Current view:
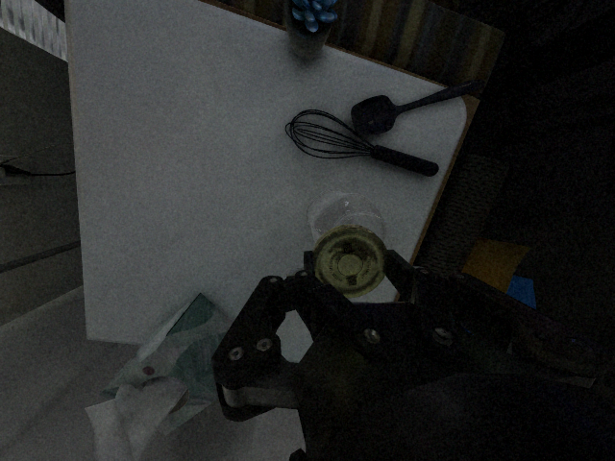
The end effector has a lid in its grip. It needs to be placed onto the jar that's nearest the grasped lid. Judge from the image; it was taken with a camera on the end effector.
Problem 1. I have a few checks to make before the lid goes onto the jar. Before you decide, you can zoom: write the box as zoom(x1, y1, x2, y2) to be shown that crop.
zoom(260, 130, 440, 310)
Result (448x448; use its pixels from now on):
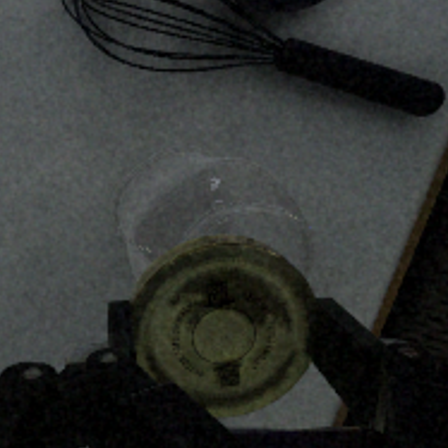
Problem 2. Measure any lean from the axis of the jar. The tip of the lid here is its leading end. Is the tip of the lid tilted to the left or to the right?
The tip is tilted to the right.
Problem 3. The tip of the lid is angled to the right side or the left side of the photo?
It is angled to the right side.
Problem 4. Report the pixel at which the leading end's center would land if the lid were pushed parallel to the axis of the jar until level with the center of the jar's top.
[205, 306]
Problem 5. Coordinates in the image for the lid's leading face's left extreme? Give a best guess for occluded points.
[124, 323]
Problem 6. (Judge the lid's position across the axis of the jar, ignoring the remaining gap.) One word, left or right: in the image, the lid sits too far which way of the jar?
left
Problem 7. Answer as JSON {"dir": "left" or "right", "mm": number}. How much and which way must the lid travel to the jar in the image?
{"dir": "right", "mm": 19.2}
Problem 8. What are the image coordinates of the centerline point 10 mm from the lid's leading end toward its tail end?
[222, 335]
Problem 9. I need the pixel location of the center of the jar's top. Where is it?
[255, 283]
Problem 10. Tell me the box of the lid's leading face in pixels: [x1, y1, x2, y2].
[124, 234, 308, 401]
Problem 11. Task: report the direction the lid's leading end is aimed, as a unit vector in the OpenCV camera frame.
[-0.01, -0.29, 0.96]
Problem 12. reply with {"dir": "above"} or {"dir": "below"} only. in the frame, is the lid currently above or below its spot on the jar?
{"dir": "below"}
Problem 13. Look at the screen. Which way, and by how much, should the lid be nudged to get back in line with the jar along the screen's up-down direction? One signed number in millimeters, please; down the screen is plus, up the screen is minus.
-9.0 mm
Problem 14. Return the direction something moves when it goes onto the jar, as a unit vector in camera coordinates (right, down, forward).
[-0.08, -0.26, 0.96]
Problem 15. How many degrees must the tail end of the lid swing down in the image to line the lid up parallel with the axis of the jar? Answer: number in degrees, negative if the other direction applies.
-1.6
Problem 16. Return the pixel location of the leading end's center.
[216, 322]
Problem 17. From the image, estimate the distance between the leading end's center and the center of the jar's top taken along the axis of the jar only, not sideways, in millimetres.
15.7 mm
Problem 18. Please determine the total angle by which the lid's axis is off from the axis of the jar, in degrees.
3.9 degrees
